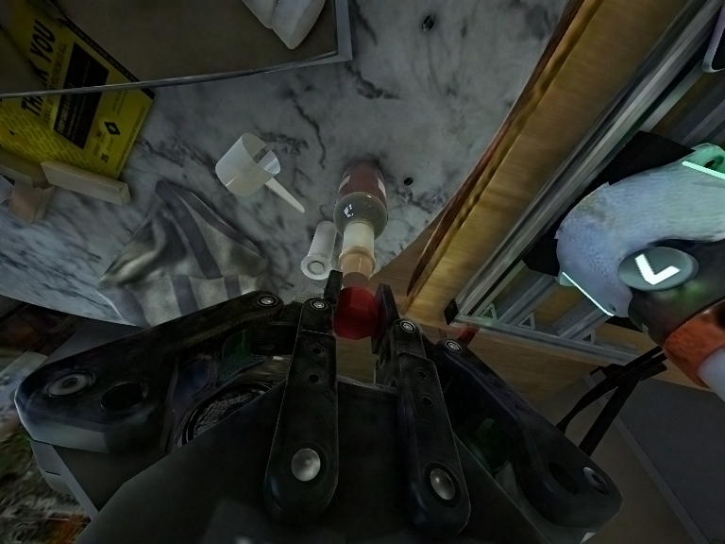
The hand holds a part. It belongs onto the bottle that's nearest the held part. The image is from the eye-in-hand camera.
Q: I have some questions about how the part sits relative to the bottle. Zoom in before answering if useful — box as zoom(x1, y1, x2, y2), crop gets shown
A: zoom(300, 230, 420, 350)
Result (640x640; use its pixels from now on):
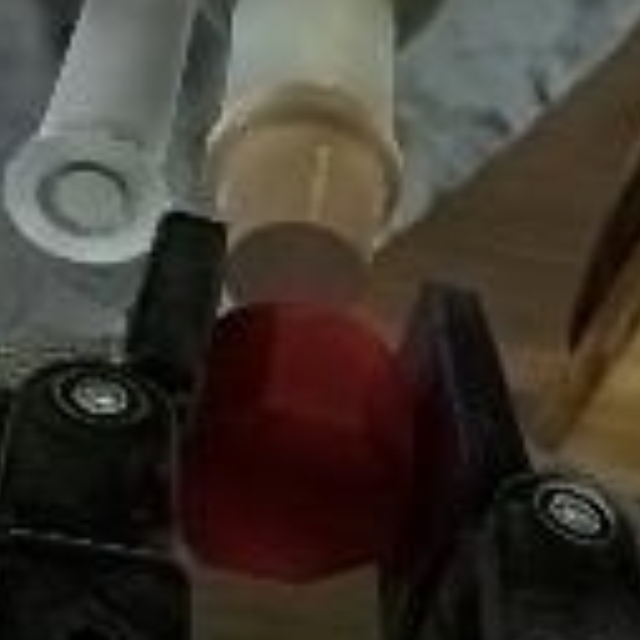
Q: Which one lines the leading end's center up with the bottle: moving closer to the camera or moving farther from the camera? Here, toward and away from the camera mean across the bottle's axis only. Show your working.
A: Leading end at [291, 391], bottle at [294, 277]
Gap along the axis ≈ 26.5 mm
Pushed straight on, it lands at [303, 223]
Its miss has a component of 54.6 px closer to the camera
Scale that way ≈ 6.31 px/mm
Offset = 54.6 / 6.31 = 8.7 mm
=> farther
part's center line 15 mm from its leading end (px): [280, 504]
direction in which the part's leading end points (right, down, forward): [0.05, -0.59, 0.81]
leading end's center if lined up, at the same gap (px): [281, 446]
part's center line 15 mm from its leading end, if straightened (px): [283, 511]
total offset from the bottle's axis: 8.7 mm
